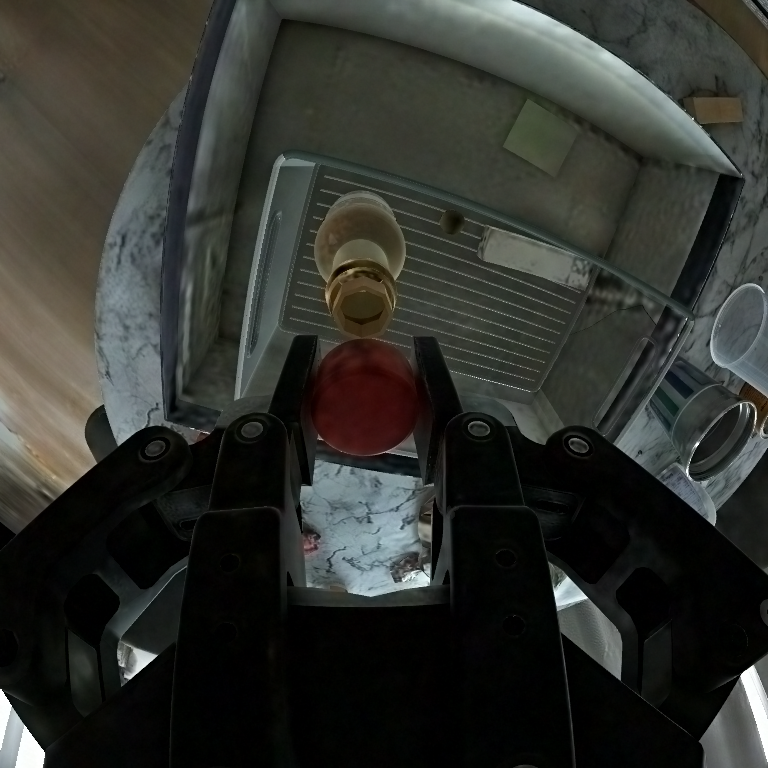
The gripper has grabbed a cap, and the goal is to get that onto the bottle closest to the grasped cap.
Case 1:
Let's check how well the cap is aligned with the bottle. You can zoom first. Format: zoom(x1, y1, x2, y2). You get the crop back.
zoom(230, 230, 450, 450)
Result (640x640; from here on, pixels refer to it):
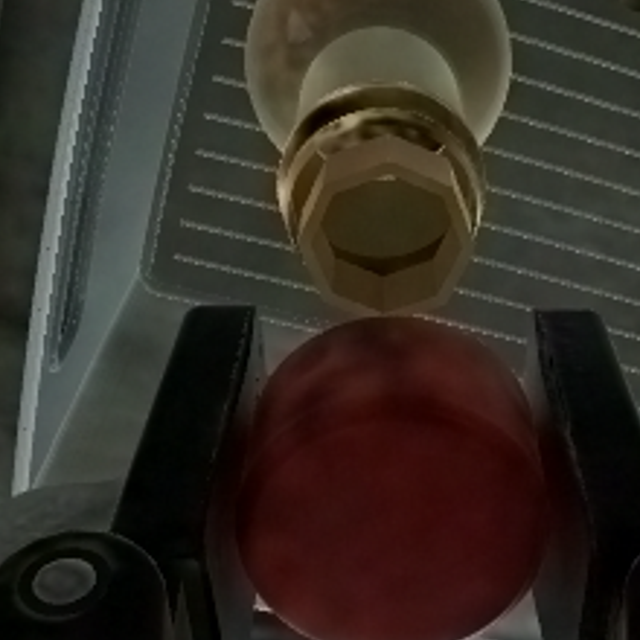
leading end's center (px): (392, 444)
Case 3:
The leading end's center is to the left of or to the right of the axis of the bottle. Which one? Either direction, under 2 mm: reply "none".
none
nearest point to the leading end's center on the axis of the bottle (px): (389, 408)
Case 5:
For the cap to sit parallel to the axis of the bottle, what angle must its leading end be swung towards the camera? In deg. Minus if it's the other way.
0
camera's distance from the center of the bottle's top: 12.6 cm
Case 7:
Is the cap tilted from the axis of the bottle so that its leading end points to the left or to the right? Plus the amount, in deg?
0°
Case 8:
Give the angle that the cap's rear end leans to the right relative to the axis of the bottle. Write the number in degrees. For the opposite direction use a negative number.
0
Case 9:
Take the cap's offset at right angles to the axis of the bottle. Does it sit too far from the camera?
Yes.
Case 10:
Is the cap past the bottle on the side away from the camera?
Yes
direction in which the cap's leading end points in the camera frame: [-0.06, -0.54, 0.84]
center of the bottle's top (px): (385, 245)
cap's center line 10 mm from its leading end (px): (395, 514)
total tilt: 0°
